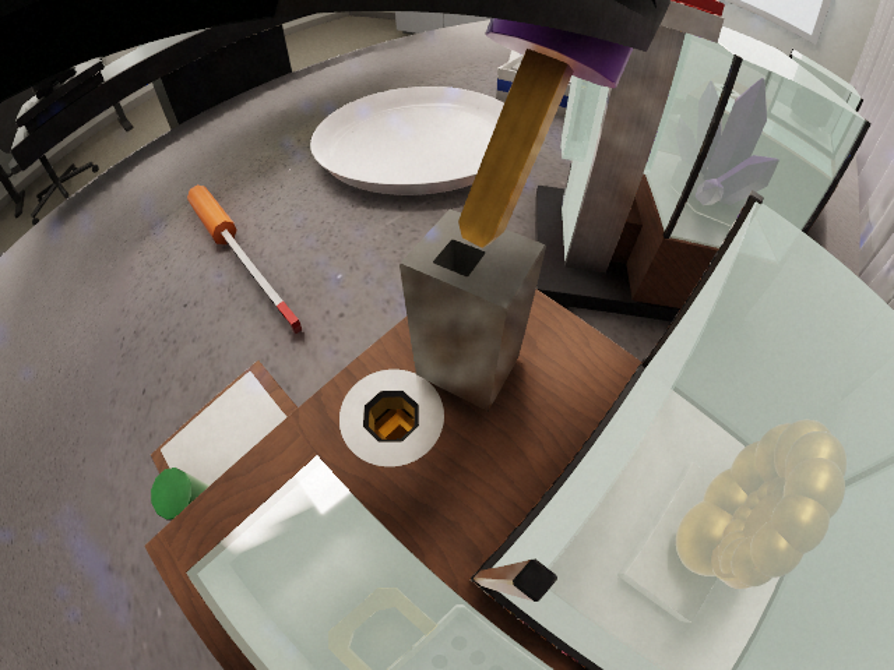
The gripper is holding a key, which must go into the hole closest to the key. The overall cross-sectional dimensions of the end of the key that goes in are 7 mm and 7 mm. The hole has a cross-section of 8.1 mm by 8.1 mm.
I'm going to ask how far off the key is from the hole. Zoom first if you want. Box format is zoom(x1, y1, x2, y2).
zoom(280, 40, 610, 370)
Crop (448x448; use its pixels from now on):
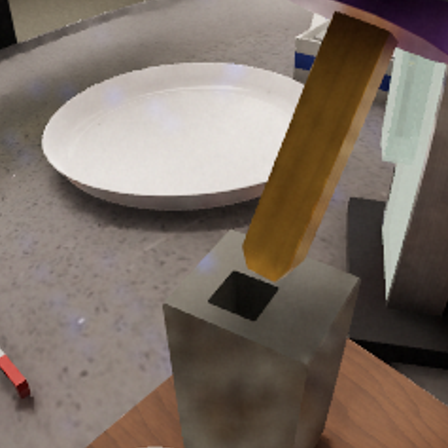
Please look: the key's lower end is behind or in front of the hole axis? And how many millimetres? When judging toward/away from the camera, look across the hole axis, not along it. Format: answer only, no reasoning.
3.5 mm in front
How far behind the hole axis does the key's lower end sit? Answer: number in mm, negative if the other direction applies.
-3.5
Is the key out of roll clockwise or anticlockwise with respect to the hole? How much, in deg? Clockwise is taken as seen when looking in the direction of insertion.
0.8° anticlockwise
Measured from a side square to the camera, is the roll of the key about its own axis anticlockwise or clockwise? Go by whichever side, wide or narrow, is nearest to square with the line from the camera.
Clockwise
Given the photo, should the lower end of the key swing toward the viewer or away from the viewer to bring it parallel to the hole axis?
Away
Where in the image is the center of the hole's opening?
(243, 294)
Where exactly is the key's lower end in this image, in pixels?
(266, 272)
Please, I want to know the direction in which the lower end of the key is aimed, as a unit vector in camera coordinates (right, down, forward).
[-0.32, 0.76, 0.56]
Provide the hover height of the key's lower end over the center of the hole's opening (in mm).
8.0
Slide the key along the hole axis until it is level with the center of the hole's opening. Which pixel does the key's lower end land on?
(263, 312)
